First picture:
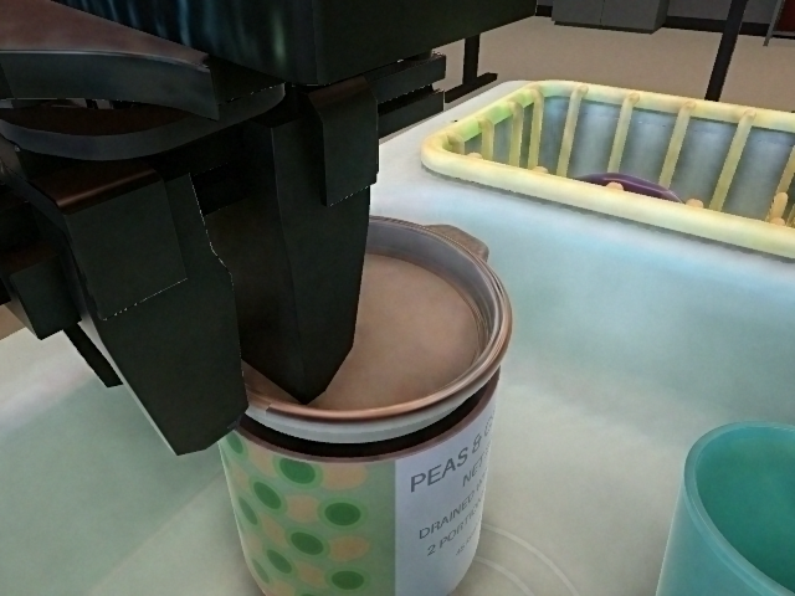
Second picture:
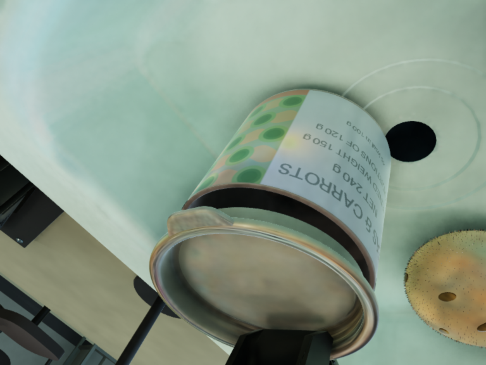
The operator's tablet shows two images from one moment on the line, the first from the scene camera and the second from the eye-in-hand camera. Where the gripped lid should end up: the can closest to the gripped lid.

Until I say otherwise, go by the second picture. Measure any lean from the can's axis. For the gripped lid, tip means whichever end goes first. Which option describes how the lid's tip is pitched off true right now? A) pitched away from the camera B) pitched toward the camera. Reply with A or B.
A

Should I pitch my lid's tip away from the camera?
No.

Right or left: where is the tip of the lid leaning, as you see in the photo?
left

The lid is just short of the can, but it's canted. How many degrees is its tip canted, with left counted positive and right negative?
+6°

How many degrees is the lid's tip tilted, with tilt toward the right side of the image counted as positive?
-6°
